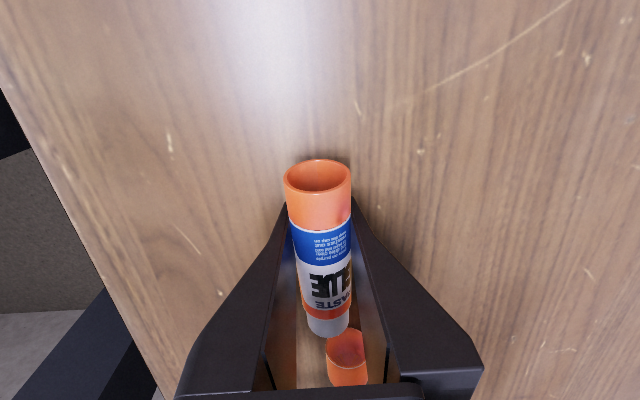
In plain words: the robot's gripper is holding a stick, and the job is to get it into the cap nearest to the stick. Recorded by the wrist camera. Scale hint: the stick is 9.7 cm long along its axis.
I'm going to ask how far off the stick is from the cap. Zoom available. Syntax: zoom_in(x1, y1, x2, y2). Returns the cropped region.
zoom_in(220, 160, 460, 400)
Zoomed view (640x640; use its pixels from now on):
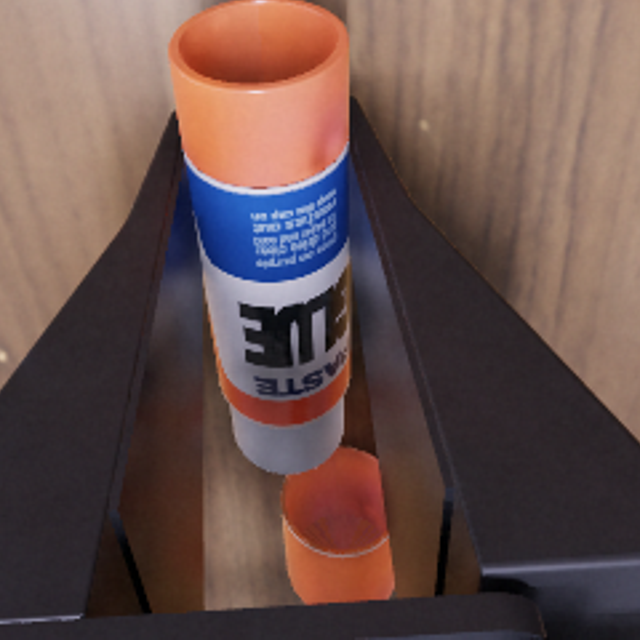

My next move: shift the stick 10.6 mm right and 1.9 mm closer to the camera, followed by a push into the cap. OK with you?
Not yet. Swing the stick's tail end 8° farther from the camera, pivoting on its leading end. Then make that move, and slide it straight in.
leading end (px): (288, 421)
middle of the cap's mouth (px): (340, 496)
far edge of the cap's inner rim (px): (336, 449)
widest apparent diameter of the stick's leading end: 111 px
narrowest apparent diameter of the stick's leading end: 100 px
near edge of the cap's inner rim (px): (344, 550)
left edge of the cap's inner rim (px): (284, 498)
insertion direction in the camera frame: [0.06, 0.88, 0.47]
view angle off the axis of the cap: 36°
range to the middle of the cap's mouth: 20.4 cm
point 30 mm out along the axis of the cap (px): (337, 404)
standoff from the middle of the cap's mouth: 23.1 mm
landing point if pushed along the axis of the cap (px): (293, 490)
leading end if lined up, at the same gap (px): (338, 426)
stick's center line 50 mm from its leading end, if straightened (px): (274, 236)
